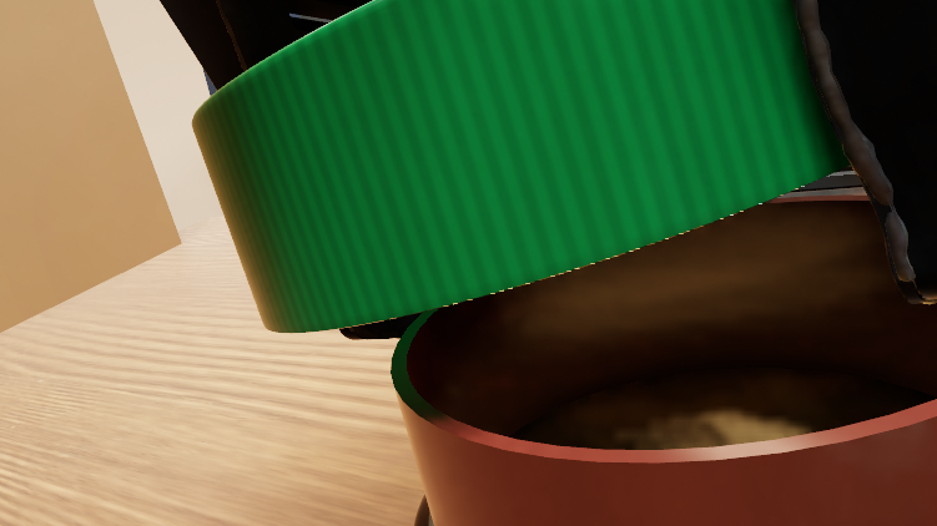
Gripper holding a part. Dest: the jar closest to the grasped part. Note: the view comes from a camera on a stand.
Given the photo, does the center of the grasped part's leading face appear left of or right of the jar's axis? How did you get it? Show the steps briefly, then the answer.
Lower end at [553, 216], jar at [685, 298]
Gap along the axis ≈ 8.1 mm
Pushed straight on, it lands at [566, 284]
Its miss has a component of 114.1 px left
Scale that way ≈ 10.22 px/mm
Offset = 114.1 / 10.22 = 11.2 mm
Final answer: Left
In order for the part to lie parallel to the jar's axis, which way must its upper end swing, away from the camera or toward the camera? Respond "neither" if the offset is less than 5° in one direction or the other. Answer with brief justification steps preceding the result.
If it were straight, the part would be seen about 75° from end-on
It's seen about 83° from end-on
Its upper end leans 83 - 75 = 8° away from the camera, so its lower end points toward the camera
Final answer: Toward
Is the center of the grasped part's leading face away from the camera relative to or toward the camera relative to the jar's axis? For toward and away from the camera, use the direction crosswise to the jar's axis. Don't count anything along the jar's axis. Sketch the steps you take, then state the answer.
Lower end at [553, 216], jar at [685, 298]
Gap along the axis ≈ 8.1 mm
Pushed straight on, it lands at [566, 284]
Its miss has a component of 34.4 px away from the camera
Scale that way ≈ 3.4 px/mm
Offset = 34.4 / 3.4 = 10.1 mm
Final answer: Away
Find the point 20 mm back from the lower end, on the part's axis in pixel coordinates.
[497, 36]
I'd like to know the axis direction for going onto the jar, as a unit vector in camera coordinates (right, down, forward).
[0.29, 0.89, 0.34]
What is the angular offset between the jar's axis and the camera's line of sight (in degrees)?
68°
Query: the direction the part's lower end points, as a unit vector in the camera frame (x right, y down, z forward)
[0.35, 0.92, 0.18]
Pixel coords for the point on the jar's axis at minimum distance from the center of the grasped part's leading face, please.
[673, 220]
